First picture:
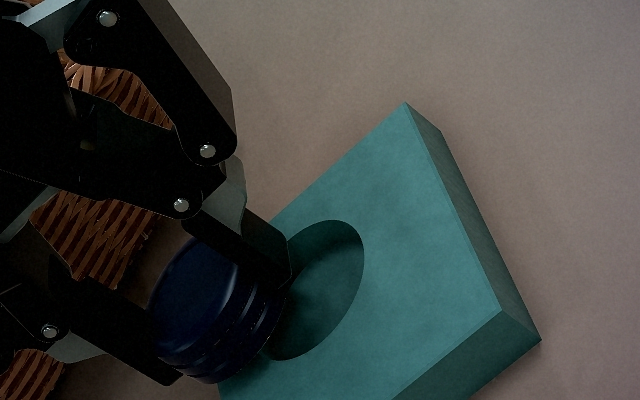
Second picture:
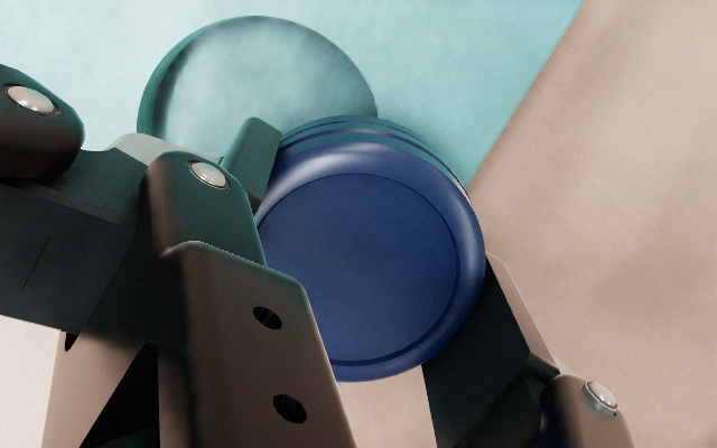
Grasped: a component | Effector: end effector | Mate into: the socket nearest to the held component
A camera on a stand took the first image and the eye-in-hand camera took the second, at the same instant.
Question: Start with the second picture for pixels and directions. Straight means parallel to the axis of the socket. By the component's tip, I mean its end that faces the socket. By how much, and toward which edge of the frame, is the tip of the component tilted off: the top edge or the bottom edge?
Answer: 5° toward the top edge

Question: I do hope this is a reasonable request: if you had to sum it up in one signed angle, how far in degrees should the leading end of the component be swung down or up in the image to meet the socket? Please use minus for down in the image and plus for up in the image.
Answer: -5°

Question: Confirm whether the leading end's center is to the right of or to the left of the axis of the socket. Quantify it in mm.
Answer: 17.1 mm right

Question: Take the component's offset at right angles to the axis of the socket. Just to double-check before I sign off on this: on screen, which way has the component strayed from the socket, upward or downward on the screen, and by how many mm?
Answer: Downward, 16.1 mm

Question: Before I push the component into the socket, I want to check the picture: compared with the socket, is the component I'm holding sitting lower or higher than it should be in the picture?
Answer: lower
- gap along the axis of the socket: 3.9 mm
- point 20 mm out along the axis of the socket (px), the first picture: (257, 257)
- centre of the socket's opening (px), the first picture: (304, 288)

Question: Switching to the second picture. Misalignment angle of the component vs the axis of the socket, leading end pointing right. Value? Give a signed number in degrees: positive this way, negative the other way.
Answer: 0
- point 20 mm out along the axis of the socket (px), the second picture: (246, 165)
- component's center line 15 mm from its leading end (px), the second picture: (352, 262)
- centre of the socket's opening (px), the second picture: (260, 143)
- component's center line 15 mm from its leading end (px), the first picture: (200, 294)
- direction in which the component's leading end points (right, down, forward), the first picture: [0.71, 0.50, 0.49]
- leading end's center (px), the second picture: (350, 229)
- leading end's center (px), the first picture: (238, 317)
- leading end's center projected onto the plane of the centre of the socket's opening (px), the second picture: (350, 223)
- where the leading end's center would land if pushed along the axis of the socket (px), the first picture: (247, 323)
